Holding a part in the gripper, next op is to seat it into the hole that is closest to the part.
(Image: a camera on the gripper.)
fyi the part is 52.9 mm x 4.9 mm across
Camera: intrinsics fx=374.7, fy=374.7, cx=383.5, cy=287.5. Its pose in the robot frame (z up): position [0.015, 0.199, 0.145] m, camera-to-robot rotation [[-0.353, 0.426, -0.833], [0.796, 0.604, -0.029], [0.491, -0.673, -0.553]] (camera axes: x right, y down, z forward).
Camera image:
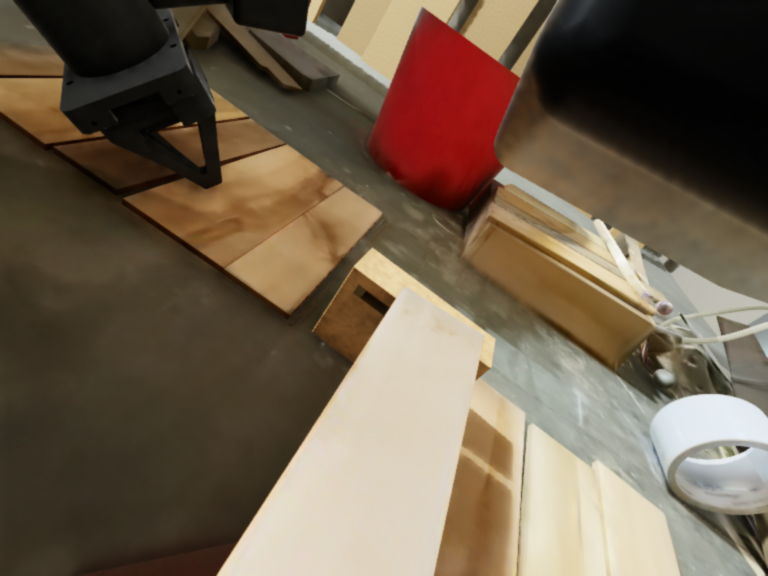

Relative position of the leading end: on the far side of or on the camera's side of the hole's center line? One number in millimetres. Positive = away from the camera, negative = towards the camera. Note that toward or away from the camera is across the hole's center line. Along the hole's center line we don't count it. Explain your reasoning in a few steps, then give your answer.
Leading end at (442, 313), hole at (399, 320)
Gap along the axis ≈ 1.7 mm
Pushed straight in, it lands at (442, 311)
Its miss has a component of 27.5 px towards the camera
Scale that way ≈ 1.4 px/mm
Offset = 27.5 / 1.4 = 19.6 mm
=> -19.6
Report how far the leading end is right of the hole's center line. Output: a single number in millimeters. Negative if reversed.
20.4
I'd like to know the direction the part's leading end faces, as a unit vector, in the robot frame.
[-1.00, -0.02, -0.02]
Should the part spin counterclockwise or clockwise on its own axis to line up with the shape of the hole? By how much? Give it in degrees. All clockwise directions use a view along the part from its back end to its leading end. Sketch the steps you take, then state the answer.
Across its leading end, its midline runs from (402, 288) to (482, 337)
Matched to the hole, that would run from (404, 285) to (479, 341)
So it's rolled about 7° counterclockwise
=> 7 degrees clockwise
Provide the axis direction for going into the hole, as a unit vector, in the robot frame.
[-1.00, -0.03, 0.00]
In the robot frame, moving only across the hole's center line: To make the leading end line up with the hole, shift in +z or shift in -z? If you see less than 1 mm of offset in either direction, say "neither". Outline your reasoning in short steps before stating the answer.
Move right ≈ -20.4 mm, along [-0.03, 0.98, 0.21]
Move away from the camera ≈ 19.6 mm, along [-0.01, 0.21, -0.98]
z: -20.4 × 0.21 + 19.6 × -0.98 = -23.5 mm
=> -z
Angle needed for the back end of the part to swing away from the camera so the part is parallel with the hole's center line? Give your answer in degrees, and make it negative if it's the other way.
1
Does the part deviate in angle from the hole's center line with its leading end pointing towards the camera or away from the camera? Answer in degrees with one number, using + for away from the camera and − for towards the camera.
1
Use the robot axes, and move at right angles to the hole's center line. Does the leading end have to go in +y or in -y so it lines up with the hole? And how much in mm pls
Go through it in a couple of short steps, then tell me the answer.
Move right ≈ -20.4 mm, along [-0.03, 0.98, 0.21]
Move away from the camera ≈ 19.6 mm, along [-0.01, 0.21, -0.98]
y: -20.4 × 0.98 + 19.6 × 0.21 = -15.9 mm
=> 15.9 mm -y
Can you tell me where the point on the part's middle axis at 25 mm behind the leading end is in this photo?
(432, 336)
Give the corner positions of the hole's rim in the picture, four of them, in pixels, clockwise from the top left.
(365, 290), (438, 344), (432, 350), (360, 297)
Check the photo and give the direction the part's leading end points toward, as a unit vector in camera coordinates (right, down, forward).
[0.33, -0.43, 0.84]
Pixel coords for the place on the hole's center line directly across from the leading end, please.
(398, 322)
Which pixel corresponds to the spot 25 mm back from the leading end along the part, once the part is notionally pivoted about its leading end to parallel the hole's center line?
(432, 337)
